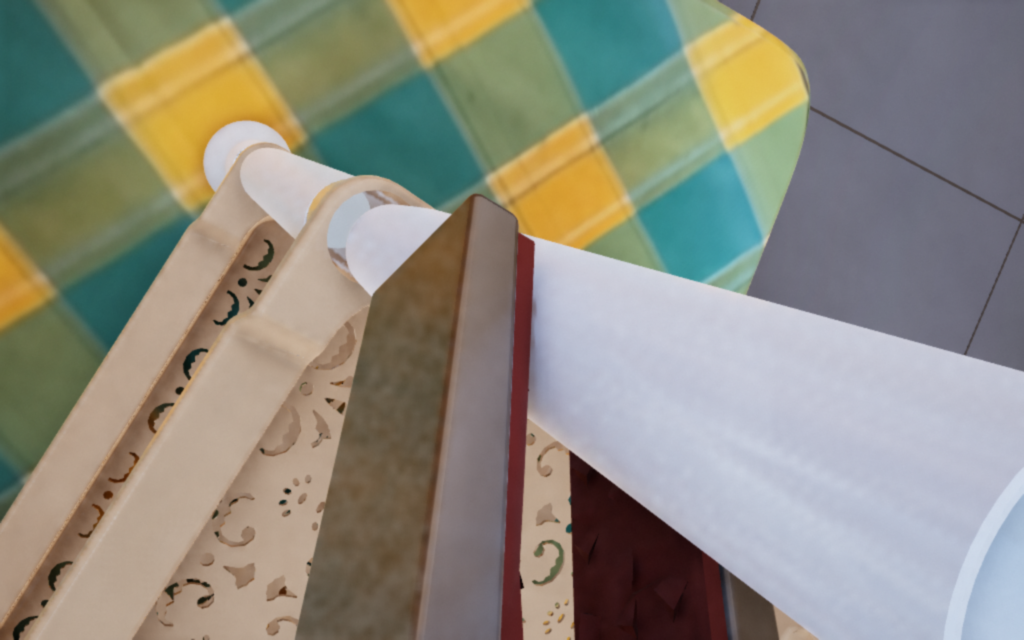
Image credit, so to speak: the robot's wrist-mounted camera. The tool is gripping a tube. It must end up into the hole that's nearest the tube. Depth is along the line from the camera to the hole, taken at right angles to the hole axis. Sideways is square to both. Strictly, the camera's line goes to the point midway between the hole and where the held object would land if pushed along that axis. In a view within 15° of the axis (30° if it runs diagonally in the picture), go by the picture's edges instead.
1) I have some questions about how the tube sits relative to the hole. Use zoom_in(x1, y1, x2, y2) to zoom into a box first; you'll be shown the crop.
zoom_in(270, 130, 480, 340)
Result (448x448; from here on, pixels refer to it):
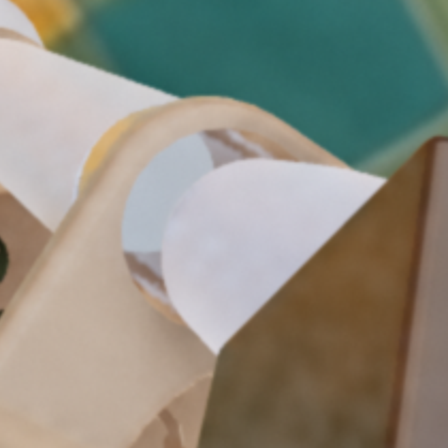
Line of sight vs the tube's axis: 17 deg
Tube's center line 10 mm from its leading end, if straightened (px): (293, 278)
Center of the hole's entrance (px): (224, 232)
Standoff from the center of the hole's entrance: 4.4 mm
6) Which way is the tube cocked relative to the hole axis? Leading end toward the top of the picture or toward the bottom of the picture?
Down
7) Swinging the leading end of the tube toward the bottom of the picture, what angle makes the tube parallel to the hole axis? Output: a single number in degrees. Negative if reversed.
-2
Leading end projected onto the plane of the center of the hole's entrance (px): (242, 247)
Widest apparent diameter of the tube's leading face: 196 px
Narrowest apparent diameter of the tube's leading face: 189 px
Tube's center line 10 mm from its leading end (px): (293, 273)
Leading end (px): (256, 255)
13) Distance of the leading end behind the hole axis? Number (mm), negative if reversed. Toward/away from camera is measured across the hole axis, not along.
1.9
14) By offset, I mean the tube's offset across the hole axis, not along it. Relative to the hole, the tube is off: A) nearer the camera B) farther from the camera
B
